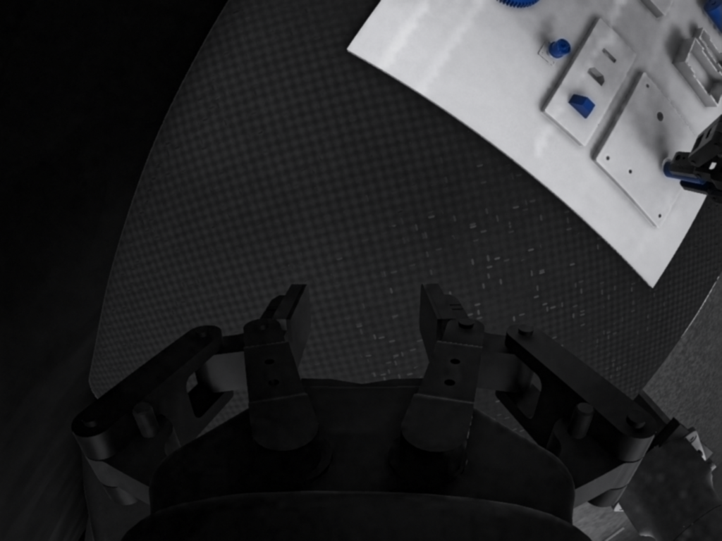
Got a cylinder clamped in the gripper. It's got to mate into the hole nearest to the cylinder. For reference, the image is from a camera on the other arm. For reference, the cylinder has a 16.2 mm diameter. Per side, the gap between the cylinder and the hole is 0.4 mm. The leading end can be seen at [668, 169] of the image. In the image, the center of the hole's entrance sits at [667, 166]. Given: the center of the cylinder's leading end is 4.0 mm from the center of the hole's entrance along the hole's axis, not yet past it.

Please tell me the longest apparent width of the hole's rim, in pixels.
17 px
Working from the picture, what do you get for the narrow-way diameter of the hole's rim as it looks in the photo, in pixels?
11 px
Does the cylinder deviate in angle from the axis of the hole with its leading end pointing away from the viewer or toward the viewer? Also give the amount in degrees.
0°
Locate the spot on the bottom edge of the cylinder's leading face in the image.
[667, 177]
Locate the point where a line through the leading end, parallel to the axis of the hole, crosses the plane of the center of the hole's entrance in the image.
[665, 168]
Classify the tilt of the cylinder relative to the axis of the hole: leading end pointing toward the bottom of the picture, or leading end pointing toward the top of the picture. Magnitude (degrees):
0°
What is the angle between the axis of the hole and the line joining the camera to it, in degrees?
45°
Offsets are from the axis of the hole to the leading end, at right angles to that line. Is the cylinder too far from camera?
No
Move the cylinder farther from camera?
Yes
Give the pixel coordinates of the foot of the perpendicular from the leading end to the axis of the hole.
[670, 166]
